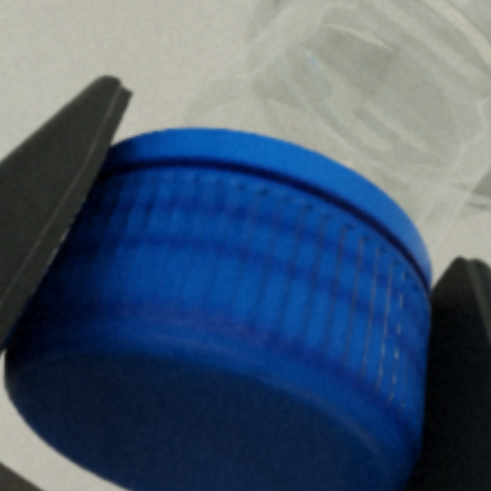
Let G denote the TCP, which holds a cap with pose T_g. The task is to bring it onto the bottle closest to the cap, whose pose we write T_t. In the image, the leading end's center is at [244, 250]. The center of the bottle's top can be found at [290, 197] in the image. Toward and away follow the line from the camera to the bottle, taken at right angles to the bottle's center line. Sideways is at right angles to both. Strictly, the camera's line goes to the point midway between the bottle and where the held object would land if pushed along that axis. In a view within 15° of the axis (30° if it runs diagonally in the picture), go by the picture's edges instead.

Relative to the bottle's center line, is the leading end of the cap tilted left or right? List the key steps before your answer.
Leading end at [244, 250]
10 mm back along its center line: [217, 360]
If it were straight, that would be at [172, 335]
The difference has a component of 50.3 px right
At about 13.05 px/mm, that's 50.3 / 13.05 = 3.9 mm
Its rear end leans asin(3.9 / 10) = 23° that way, so its leading end points left
=> Left
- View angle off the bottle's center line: 55 deg
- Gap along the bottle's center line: 7.7 mm
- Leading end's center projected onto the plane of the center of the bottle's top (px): [290, 194]
